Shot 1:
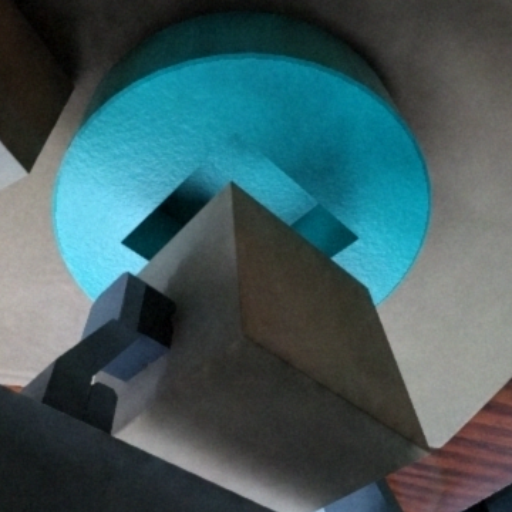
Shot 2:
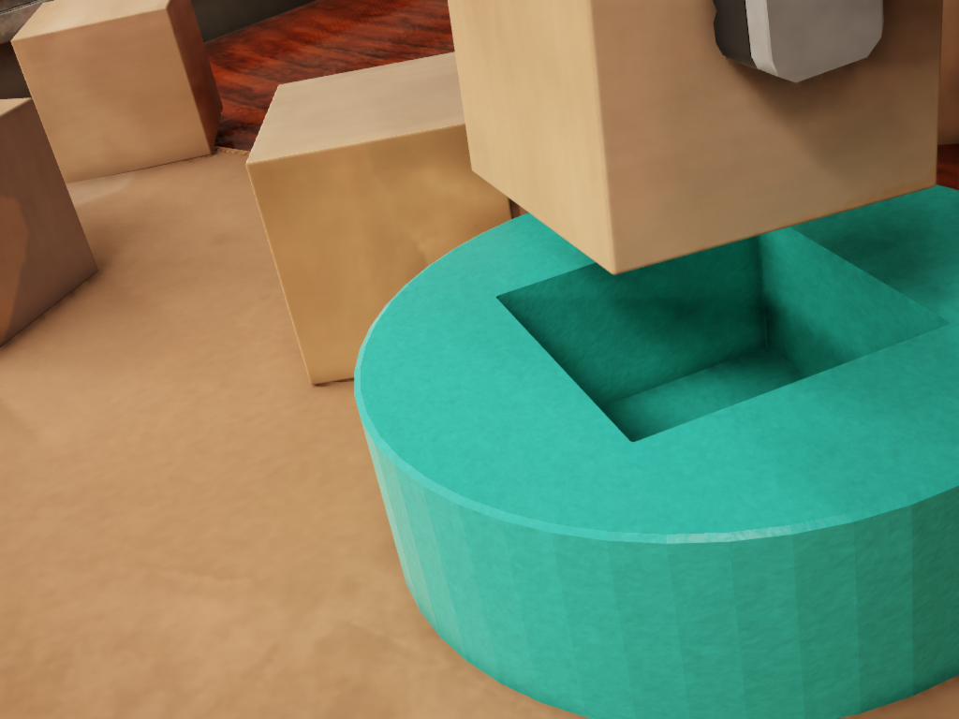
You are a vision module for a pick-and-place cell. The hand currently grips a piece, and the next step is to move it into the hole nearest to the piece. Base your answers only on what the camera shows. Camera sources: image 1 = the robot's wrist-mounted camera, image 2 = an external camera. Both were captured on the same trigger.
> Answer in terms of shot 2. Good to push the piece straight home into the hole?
Not yet. Tilt the piece's rear end 3° to the left and 3° toward the viewer, pivoting on its leading end. Shift the piece 0.9 mm to the right. Then push it straight in.
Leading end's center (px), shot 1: (238, 293)
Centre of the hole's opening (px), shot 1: (238, 240)
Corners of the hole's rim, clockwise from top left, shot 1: (119, 242), (235, 130), (360, 238), (240, 321)
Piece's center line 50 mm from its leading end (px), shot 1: (250, 427)
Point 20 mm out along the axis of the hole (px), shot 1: (240, 278)
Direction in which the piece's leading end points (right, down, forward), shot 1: [0.00, -0.60, 0.80]
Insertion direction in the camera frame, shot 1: [0.03, -0.66, 0.75]
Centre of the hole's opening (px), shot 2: (703, 308)
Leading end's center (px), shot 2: (685, 179)
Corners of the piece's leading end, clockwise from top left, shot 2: (470, 171), (738, 107), (938, 187), (612, 277)
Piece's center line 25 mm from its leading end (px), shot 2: (678, 36)
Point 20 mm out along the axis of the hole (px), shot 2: (693, 211)
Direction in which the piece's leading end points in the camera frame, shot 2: [0.12, 0.88, 0.45]
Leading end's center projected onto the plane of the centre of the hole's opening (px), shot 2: (698, 309)
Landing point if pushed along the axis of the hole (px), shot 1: (236, 241)

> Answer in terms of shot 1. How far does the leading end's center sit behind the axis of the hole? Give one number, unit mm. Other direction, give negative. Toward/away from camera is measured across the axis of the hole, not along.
0.5
